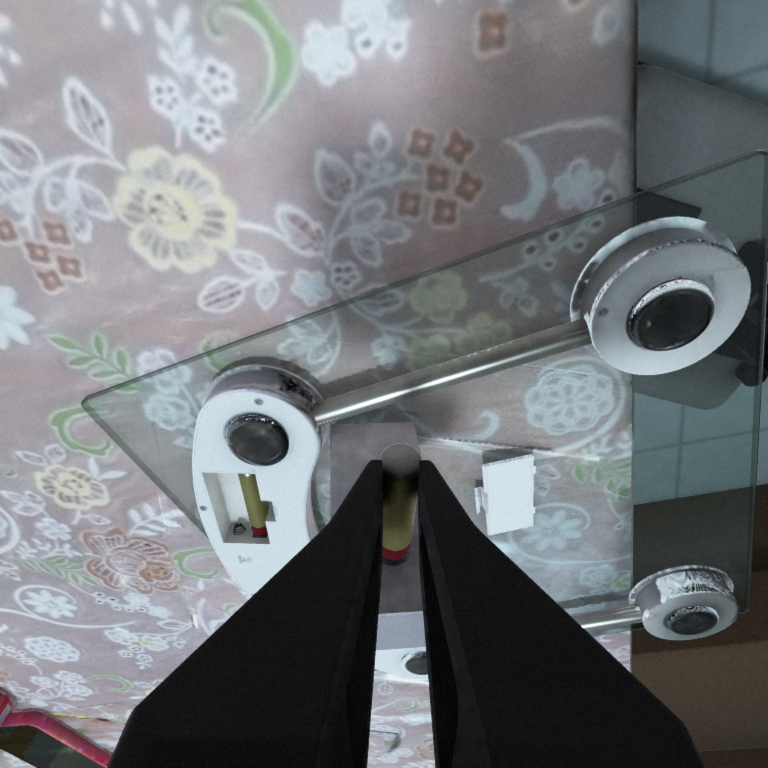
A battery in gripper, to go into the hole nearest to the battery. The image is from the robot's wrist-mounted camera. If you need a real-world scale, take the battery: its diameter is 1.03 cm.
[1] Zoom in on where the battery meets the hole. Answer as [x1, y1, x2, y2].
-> [310, 420, 470, 580]
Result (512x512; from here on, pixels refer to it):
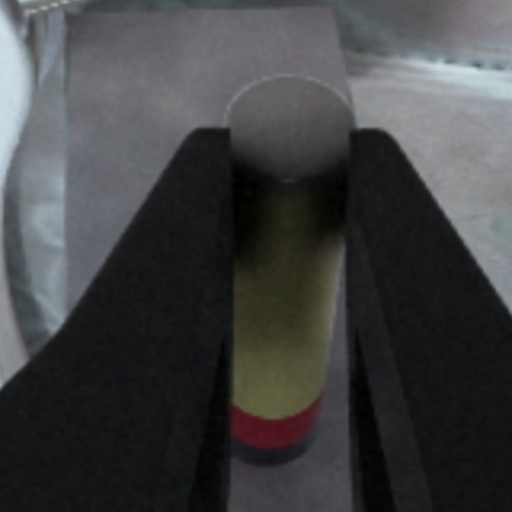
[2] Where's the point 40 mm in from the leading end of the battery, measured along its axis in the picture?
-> (288, 157)
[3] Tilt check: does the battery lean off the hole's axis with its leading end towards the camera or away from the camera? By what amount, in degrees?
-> Away, 8°
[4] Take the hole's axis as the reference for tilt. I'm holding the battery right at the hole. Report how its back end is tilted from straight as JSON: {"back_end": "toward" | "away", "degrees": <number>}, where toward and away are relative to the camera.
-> {"back_end": "toward", "degrees": 8}
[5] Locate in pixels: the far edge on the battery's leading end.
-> (271, 362)
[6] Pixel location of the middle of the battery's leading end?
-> (267, 406)
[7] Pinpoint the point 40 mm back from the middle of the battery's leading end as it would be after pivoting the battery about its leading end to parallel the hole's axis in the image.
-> (293, 101)
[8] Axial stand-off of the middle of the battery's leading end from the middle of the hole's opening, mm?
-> 4.4 mm
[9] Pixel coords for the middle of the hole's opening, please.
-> (263, 414)
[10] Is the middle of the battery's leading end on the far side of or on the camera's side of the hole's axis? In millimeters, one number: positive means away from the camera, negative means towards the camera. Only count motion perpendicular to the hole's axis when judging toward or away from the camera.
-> -2.3
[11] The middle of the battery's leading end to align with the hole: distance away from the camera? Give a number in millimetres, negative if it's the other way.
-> 2.3
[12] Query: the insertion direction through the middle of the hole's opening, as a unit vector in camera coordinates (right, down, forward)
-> [-0.04, 0.82, 0.58]
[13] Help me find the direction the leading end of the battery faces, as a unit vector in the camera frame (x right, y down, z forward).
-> [-0.03, 0.72, 0.69]
